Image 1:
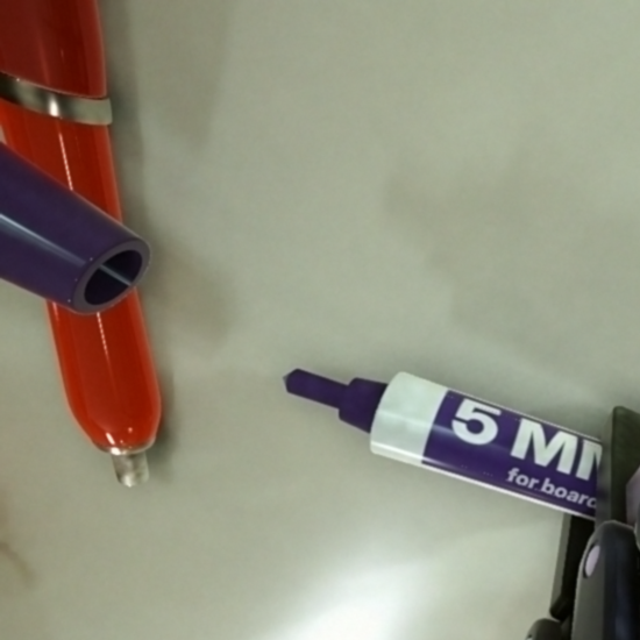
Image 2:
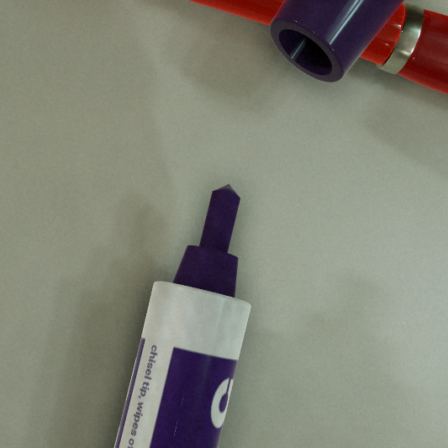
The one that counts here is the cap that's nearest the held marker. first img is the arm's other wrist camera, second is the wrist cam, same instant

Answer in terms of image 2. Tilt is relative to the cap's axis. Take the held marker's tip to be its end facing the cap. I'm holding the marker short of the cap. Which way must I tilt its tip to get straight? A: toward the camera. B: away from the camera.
A
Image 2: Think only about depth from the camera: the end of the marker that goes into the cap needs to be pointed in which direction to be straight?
Toward the camera
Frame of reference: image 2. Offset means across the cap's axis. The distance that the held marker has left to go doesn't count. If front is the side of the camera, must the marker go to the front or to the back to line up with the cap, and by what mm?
To the back, 3 mm.
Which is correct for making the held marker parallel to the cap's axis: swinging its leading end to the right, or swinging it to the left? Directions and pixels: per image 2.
right
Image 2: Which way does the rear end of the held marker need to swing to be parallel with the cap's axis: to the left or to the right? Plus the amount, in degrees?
left, 21 deg
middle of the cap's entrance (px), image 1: (114, 277)
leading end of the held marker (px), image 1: (282, 377)
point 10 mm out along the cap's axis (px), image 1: (185, 317)
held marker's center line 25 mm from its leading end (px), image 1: (417, 421)
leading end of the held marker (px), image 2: (228, 183)
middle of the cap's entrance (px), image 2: (305, 52)
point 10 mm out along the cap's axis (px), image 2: (272, 99)
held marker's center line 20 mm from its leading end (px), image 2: (201, 298)
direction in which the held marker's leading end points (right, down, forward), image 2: [0.23, -0.97, 0.01]
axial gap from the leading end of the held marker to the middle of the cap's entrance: 27 mm
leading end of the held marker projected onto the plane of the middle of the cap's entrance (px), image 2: (318, 53)
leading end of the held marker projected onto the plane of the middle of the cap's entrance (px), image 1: (100, 274)
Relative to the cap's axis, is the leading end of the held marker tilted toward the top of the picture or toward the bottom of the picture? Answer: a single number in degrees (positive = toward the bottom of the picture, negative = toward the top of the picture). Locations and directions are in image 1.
13
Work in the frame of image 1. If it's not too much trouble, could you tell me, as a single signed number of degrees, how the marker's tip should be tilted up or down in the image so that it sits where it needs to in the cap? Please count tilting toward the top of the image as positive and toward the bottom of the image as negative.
+13°
